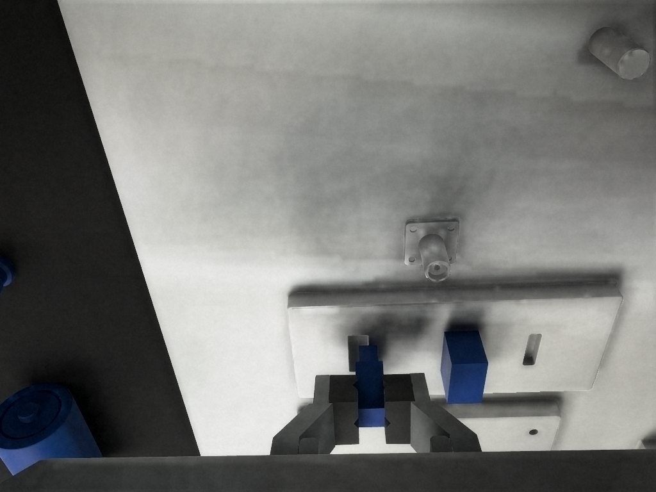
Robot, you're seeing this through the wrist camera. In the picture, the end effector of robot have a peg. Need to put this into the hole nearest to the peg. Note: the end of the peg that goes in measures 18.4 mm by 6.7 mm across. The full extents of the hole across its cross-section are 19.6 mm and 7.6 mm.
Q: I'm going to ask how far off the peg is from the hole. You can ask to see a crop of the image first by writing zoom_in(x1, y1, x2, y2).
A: zoom_in(300, 300, 450, 450)
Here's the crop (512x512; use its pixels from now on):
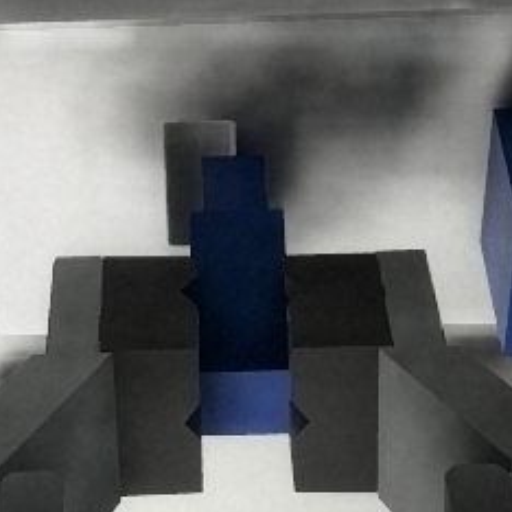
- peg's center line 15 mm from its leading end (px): [240, 323]

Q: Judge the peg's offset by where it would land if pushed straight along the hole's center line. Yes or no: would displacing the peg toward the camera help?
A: Yes

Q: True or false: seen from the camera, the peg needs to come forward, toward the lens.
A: True

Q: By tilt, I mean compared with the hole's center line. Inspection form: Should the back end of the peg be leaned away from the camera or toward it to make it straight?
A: The back end should be leaned 1.7° away from the camera.

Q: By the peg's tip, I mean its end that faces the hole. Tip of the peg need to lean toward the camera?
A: Yes
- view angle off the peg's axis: 46.4 deg

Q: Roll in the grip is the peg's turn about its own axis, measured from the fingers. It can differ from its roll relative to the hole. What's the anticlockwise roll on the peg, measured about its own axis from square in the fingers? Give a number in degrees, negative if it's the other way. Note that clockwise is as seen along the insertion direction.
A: +0.8
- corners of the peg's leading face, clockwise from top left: [201, 156], [264, 154], [267, 272], [208, 274]

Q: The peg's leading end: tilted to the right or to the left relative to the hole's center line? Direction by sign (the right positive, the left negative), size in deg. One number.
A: +0.9
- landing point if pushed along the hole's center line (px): [234, 207]

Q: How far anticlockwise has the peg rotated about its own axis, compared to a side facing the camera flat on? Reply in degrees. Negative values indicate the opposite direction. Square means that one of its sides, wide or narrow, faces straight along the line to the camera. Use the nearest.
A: -0.4
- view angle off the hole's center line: 47.1 deg
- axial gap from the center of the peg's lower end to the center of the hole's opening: 1 mm
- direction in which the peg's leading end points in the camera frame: [0.02, -0.56, 0.82]
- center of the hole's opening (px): [200, 185]
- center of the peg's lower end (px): [235, 216]
